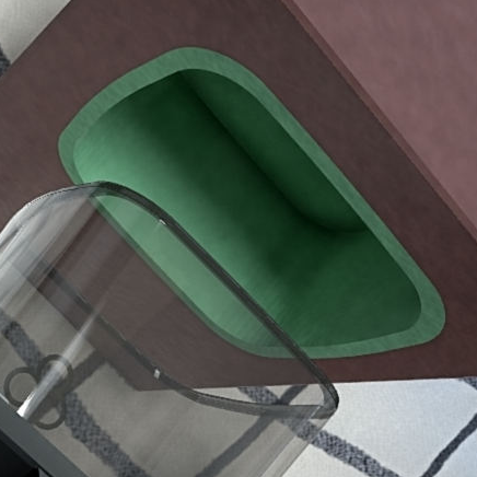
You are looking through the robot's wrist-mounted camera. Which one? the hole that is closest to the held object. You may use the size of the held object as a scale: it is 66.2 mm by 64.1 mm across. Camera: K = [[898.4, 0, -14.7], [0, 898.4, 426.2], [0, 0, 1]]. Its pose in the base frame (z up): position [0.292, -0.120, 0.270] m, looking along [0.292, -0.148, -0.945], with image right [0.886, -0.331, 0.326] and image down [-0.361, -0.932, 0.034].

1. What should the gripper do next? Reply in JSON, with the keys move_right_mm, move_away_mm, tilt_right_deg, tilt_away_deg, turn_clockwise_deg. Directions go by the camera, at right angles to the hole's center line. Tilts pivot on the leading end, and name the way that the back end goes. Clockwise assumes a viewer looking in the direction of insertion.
{"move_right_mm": 0.5, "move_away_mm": 0.5, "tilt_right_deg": -2, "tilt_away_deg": -4, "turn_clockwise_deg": -2}
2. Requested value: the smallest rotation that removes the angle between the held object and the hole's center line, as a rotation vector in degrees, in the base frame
[-2, 3, -3]
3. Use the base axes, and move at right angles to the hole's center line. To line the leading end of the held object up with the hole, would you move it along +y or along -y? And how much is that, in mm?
-y, 0.5 mm
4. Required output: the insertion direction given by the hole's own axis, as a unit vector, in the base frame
[0.89, 0.46, 0.00]
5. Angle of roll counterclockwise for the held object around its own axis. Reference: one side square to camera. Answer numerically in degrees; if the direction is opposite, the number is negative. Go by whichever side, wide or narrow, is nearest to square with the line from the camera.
-21
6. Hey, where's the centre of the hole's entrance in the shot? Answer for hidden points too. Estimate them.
x=228, y=230
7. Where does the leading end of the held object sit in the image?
x=162, y=307
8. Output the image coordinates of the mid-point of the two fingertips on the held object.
x=7, y=469
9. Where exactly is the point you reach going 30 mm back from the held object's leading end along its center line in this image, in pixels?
x=72, y=423
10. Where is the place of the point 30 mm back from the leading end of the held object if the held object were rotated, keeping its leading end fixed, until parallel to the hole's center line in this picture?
x=70, y=418
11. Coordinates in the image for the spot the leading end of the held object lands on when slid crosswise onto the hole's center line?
x=163, y=309
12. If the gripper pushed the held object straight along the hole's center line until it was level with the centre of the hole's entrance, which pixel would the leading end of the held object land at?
x=227, y=227
